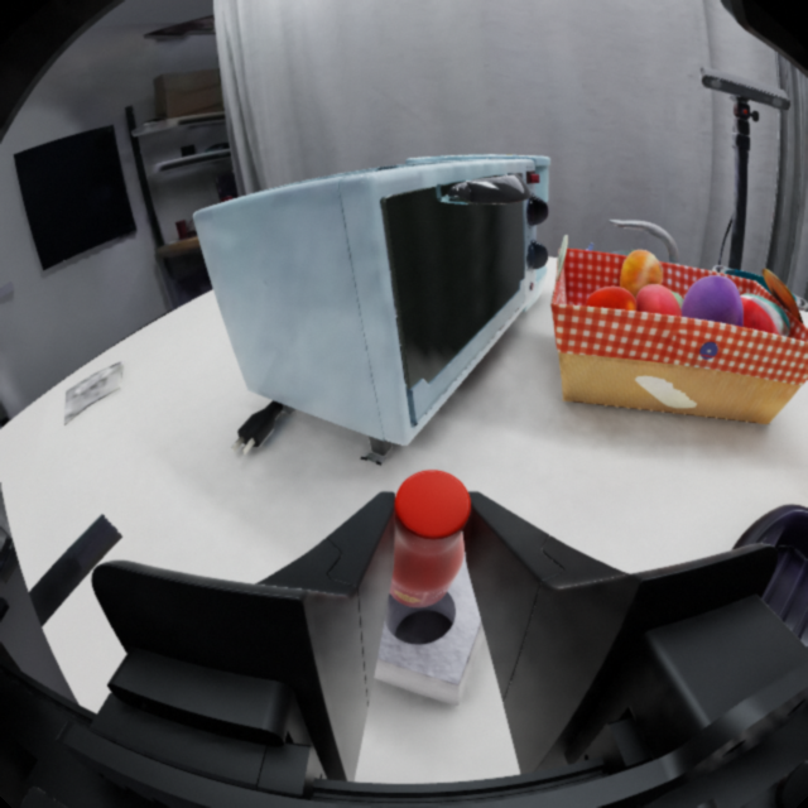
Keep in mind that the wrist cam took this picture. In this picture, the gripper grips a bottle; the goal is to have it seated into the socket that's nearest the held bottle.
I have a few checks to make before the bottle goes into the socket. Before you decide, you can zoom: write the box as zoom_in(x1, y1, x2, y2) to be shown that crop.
zoom_in(280, 360, 640, 720)
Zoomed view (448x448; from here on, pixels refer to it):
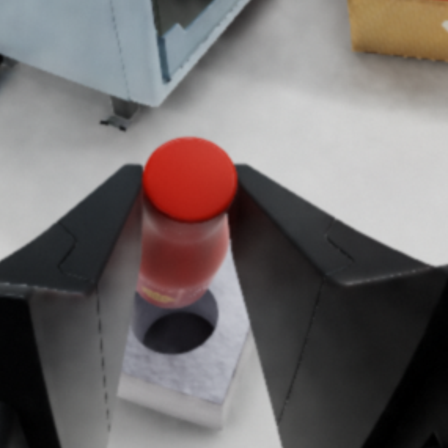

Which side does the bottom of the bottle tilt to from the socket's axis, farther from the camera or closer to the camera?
Farther

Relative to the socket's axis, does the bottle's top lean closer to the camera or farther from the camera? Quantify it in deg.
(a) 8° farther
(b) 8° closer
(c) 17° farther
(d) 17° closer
d

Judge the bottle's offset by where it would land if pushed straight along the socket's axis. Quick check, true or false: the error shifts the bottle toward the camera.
False

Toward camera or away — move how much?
14.5 mm toward the camera.

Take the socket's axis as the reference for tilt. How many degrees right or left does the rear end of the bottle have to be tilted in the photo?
5° left.

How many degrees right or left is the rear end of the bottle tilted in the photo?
5° right.

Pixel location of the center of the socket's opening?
[173, 314]

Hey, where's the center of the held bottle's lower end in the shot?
[171, 271]

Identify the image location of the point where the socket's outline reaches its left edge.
[129, 321]

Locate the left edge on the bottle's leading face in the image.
[131, 277]

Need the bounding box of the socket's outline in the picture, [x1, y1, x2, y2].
[129, 276, 218, 354]

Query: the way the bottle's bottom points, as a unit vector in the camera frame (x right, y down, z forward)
[-0.01, 0.62, 0.78]

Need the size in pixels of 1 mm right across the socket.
3.0

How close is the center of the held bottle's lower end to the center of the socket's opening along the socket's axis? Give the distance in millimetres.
4.6 mm

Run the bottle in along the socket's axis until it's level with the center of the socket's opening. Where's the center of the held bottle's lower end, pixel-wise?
[172, 277]

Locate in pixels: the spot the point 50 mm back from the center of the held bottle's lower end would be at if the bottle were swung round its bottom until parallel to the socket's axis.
[154, 182]

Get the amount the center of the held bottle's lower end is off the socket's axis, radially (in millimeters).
14.6 mm
